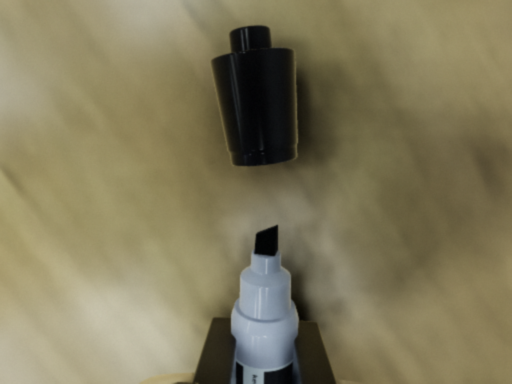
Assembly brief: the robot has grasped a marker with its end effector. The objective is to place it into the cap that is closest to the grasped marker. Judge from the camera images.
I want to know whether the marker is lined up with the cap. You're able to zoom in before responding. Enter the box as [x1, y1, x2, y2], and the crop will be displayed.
[180, 70, 420, 310]
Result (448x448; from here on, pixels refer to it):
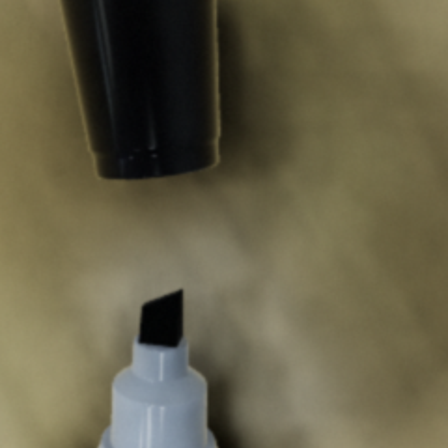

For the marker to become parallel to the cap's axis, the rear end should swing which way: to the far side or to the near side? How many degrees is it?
Near side, 3°

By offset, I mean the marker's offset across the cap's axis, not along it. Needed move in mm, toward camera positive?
-3.1 mm

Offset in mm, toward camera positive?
3.1 mm

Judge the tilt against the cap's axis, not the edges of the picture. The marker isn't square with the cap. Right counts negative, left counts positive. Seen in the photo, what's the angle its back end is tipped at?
8°

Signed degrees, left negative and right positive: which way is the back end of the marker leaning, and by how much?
-8°

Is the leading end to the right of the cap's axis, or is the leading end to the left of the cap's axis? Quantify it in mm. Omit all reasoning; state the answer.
Left, 0.2 mm
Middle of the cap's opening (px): (157, 169)
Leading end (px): (169, 289)
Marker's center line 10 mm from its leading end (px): (167, 364)
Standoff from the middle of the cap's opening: 14.5 mm
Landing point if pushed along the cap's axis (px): (156, 172)
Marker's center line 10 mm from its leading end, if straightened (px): (178, 365)
